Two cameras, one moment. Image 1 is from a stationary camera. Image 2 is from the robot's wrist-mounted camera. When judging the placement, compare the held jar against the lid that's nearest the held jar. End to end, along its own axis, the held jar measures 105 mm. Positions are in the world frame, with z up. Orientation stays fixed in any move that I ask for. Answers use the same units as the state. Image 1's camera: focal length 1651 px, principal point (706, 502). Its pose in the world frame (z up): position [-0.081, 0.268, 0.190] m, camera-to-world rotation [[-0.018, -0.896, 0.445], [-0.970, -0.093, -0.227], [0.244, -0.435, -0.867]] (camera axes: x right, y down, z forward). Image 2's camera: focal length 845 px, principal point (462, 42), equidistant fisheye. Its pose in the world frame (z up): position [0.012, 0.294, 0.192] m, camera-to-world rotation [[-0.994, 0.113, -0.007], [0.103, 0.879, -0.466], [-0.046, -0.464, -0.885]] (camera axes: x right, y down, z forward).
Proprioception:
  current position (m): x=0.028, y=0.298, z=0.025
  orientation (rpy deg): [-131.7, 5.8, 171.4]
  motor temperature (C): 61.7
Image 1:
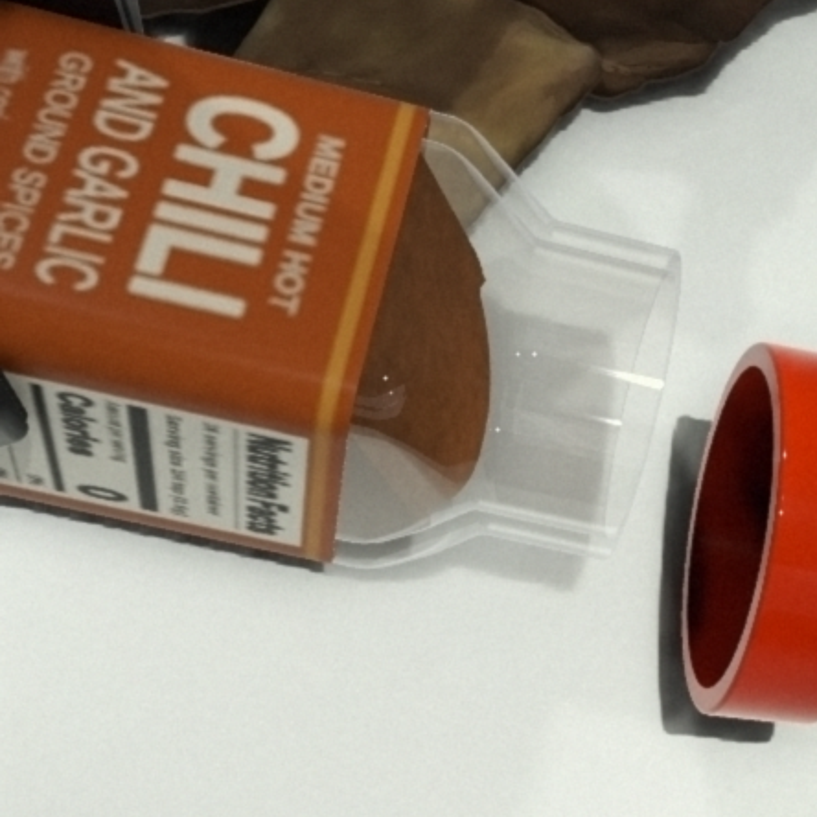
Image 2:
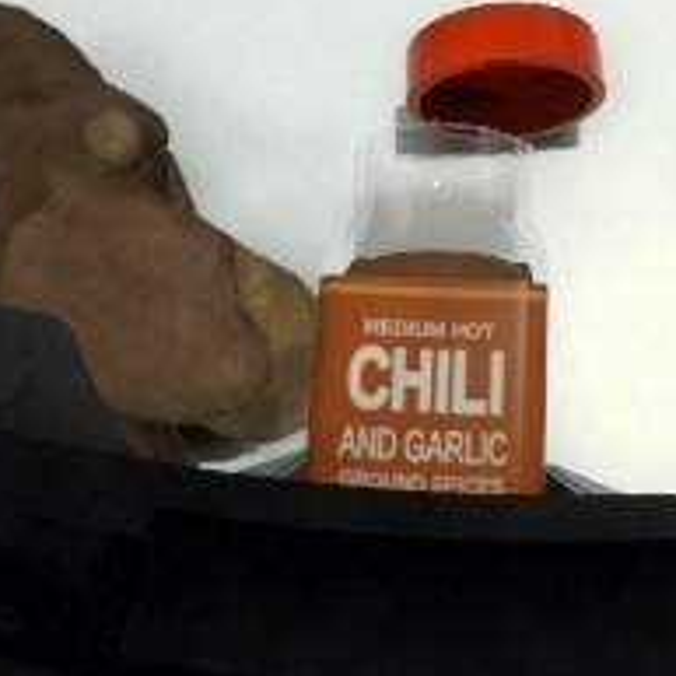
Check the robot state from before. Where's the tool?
x=0.028, y=0.298, z=0.025
